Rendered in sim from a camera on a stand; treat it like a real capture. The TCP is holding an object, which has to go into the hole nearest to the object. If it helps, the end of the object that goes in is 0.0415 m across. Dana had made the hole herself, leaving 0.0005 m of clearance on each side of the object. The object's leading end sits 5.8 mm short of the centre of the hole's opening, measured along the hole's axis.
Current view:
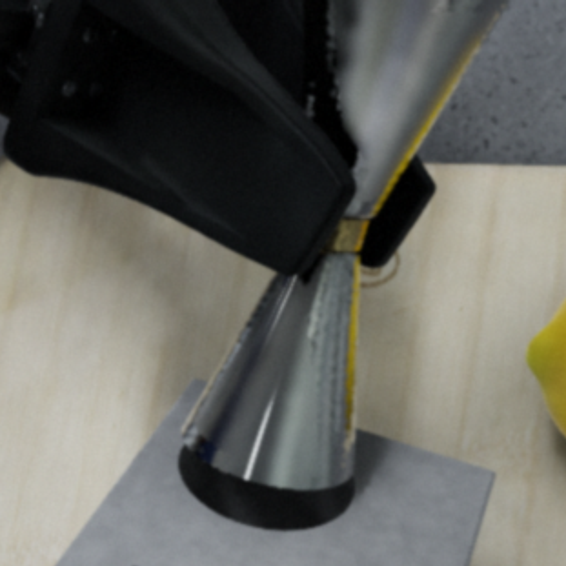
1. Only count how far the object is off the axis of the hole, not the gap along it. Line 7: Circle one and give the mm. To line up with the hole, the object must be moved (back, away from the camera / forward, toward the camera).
Forward, toward the camera, 1 mm

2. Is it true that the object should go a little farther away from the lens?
No

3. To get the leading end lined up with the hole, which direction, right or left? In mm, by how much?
right, 1 mm

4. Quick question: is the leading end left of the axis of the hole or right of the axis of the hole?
left

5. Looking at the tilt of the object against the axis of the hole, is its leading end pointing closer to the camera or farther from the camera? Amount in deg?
closer, 12°

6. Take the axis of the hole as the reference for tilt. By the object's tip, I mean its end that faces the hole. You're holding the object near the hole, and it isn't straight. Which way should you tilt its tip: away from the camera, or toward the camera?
away

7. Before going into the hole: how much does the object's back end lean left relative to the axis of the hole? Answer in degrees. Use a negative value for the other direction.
-1
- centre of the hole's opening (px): [265, 472]
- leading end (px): [266, 448]
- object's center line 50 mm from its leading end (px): [330, 236]
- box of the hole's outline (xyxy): [178, 420, 354, 530]
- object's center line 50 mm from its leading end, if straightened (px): [320, 251]
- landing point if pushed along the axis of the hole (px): [261, 467]
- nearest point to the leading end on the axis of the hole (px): [271, 452]
